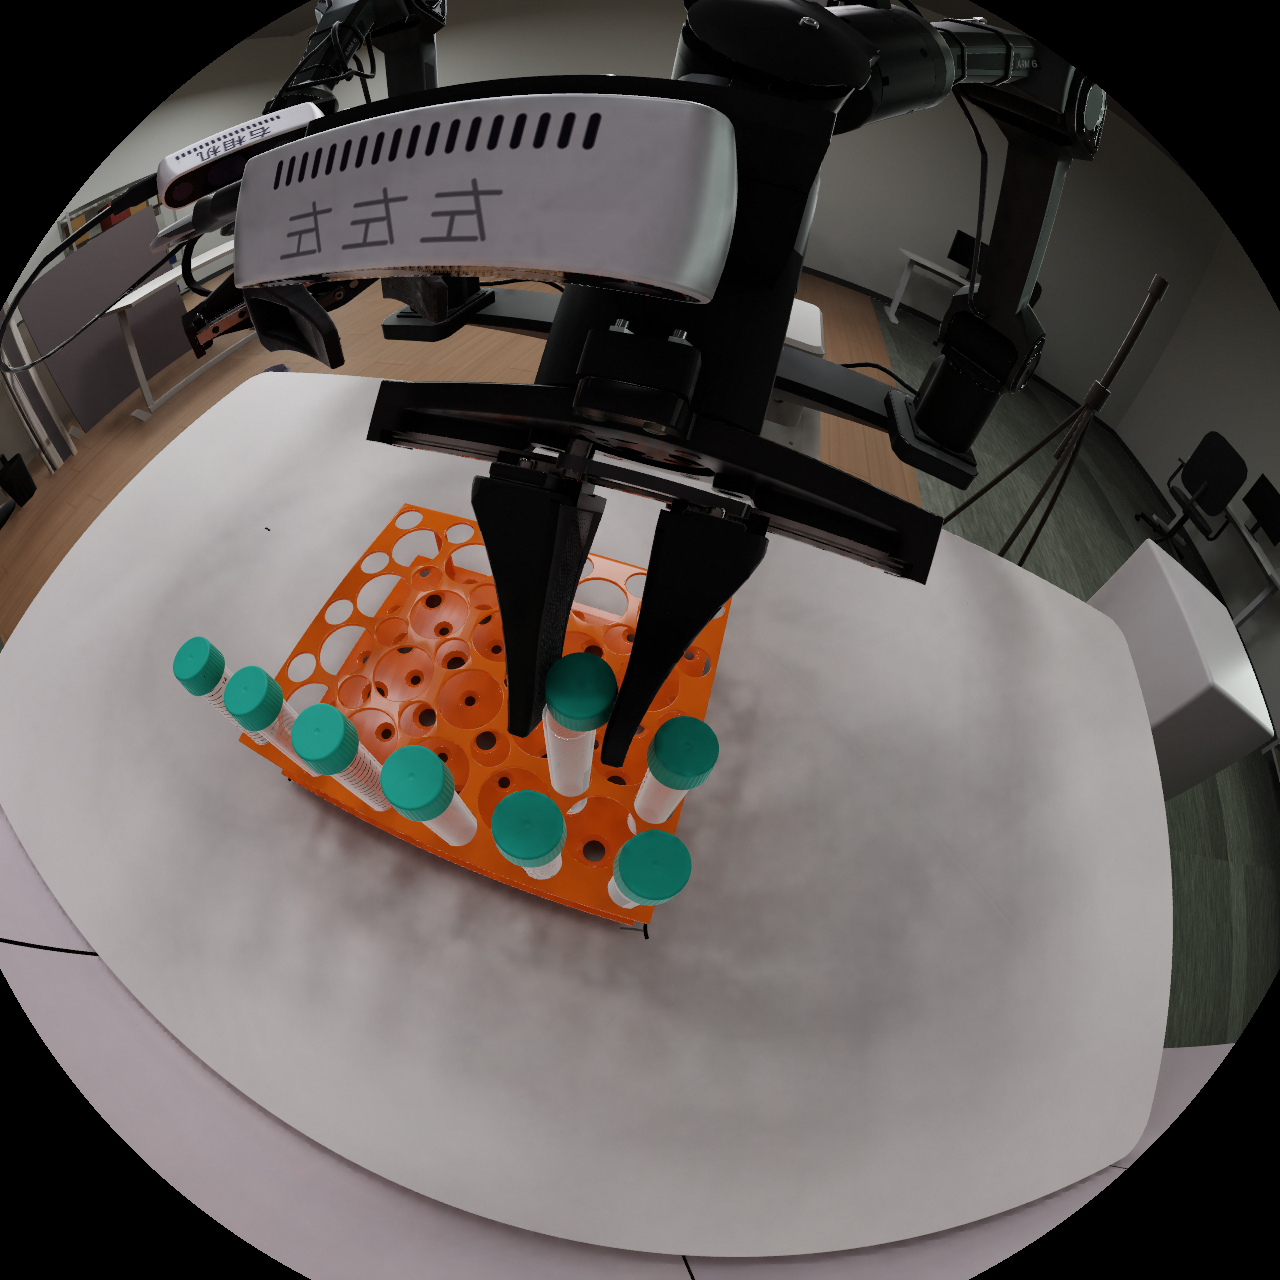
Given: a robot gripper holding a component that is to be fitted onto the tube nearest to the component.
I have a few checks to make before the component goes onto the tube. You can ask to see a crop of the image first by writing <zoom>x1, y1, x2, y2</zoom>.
<zoom>510, 610, 660, 760</zoom>
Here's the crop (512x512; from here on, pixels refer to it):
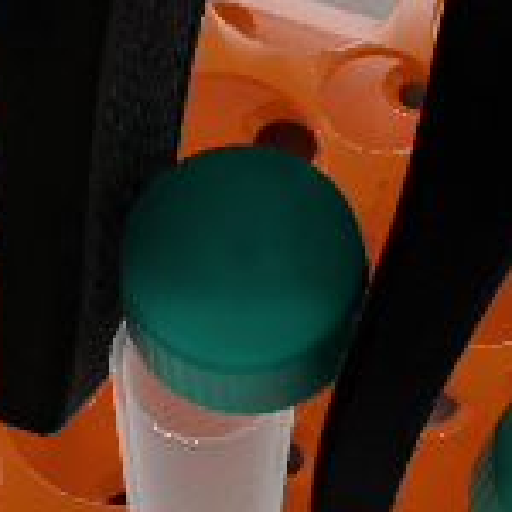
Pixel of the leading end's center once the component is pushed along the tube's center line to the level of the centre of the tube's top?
[245, 317]
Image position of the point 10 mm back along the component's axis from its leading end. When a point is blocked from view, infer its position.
[241, 259]
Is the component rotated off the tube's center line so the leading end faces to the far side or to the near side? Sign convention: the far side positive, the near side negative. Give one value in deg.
9
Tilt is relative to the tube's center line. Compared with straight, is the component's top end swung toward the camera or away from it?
The top end is swung toward the camera.
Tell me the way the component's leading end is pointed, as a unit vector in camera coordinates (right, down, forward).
[-0.07, 0.41, 0.91]
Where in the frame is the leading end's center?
[246, 297]
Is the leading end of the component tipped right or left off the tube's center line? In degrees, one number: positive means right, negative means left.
3
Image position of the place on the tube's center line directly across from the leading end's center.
[204, 342]
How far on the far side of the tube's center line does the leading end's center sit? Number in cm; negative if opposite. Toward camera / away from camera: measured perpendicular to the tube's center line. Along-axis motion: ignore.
0.45
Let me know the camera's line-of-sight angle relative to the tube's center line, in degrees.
25
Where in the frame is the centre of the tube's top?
[204, 361]
